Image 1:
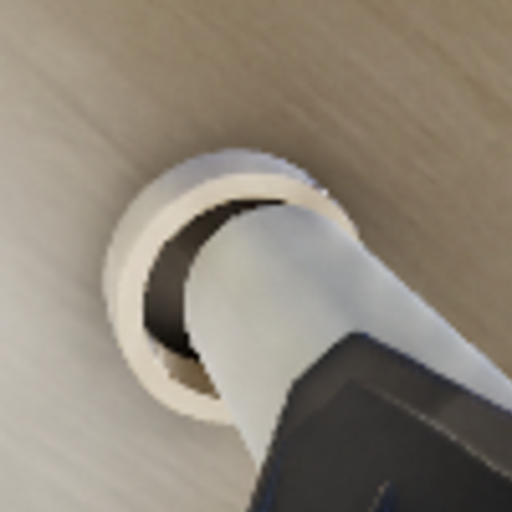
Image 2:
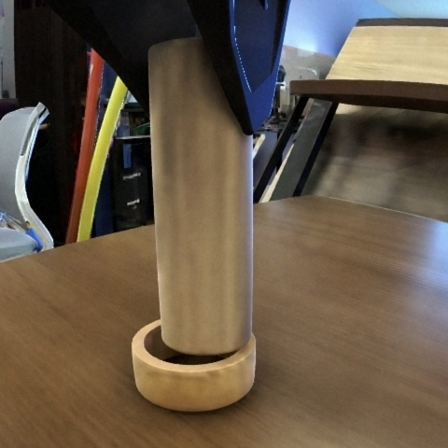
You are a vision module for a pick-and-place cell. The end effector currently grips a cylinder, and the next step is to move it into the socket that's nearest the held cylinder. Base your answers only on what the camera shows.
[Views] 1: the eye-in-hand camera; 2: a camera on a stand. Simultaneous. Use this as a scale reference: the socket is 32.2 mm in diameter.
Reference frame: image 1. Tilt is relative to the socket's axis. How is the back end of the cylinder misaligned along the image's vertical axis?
Tilted up

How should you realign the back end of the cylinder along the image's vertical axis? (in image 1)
Tilt it down

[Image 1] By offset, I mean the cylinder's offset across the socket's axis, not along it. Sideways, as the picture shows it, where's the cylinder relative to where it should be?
Too far right
